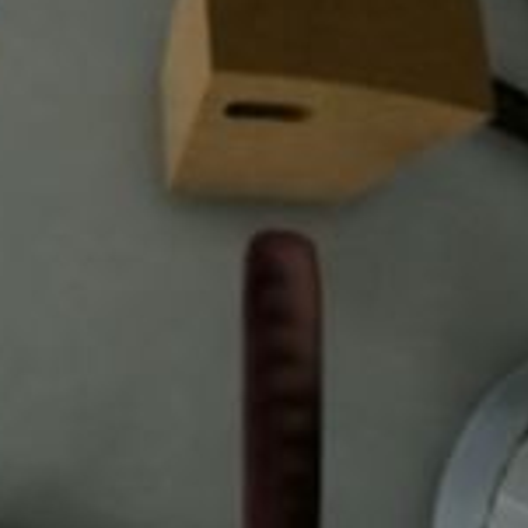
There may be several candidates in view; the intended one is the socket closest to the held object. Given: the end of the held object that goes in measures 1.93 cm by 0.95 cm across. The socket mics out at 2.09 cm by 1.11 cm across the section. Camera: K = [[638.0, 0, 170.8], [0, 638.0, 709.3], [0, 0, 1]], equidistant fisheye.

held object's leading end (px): (278, 232)
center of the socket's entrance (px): (269, 111)
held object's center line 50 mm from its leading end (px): (284, 432)
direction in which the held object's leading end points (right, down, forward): [-0.04, -0.90, -0.43]
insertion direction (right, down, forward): [-0.05, -0.86, -0.51]
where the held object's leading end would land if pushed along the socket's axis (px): (271, 112)
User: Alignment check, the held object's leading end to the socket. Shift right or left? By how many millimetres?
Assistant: left, 0.5 mm
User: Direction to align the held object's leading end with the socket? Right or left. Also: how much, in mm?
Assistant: left, 0.5 mm
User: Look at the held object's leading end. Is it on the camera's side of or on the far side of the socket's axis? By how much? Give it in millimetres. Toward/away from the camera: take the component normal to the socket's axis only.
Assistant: Hard to tell from this view: probably between 4.0 mm to the camera's side and 7.0 mm to the far side. I'd look again from closer, or from another side.
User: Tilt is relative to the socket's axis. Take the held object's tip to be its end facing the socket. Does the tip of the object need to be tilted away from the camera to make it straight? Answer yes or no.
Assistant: no
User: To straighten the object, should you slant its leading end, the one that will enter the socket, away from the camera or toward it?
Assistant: toward
